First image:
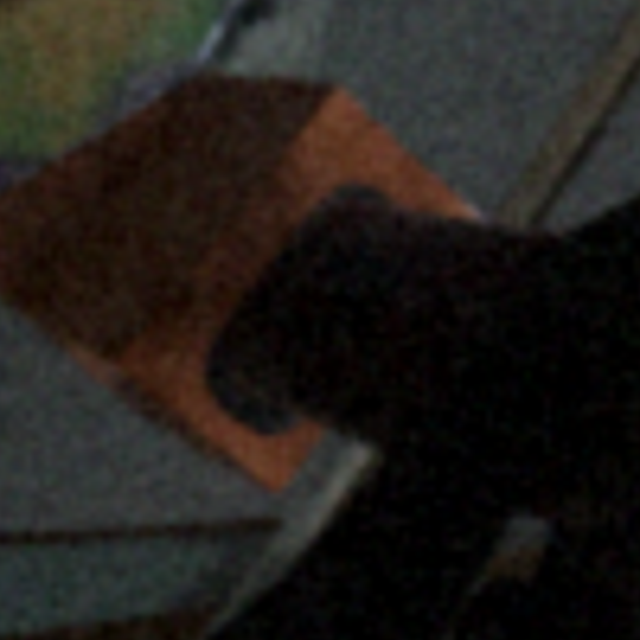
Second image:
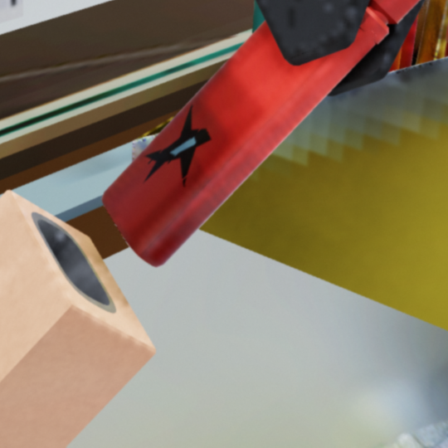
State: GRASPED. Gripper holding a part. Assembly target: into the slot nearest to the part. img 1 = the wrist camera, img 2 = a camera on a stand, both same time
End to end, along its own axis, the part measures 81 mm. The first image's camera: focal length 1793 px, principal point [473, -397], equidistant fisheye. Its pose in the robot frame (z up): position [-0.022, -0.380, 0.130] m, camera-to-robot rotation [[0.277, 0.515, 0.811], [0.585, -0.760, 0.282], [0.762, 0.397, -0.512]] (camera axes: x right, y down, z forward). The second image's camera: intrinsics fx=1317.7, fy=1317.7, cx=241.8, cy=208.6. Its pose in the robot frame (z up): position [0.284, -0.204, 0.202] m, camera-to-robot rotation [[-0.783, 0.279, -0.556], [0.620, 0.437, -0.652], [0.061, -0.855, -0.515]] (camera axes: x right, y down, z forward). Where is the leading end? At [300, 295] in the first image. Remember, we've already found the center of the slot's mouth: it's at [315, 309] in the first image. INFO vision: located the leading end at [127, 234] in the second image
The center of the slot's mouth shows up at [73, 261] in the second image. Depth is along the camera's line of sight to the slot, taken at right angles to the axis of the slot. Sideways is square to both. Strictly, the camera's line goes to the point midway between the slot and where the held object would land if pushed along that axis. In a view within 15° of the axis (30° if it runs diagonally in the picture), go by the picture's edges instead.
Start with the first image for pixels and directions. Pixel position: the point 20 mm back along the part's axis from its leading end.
[390, 323]

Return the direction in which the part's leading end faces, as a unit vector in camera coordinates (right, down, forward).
[-0.50, 0.21, 0.84]

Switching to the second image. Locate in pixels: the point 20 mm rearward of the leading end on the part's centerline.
[192, 165]

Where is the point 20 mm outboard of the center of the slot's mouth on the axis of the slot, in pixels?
[138, 191]

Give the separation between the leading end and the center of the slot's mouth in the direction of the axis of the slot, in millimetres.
10.5 mm

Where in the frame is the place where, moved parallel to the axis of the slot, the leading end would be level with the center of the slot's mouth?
[94, 269]

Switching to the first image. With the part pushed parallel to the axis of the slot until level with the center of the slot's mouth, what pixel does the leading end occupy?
[259, 282]

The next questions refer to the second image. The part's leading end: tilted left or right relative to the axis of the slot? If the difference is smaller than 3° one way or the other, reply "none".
none

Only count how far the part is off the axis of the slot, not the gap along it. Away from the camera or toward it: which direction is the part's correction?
Toward the camera.

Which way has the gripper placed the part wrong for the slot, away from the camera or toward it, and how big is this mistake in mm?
Away from the camera, 6.1 mm.

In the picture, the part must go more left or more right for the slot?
More left

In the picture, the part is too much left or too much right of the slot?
Too much right

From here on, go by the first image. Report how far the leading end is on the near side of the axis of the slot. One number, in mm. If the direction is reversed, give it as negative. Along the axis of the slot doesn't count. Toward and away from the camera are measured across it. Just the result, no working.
+7.4

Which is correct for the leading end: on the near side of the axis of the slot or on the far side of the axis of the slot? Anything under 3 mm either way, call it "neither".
near side
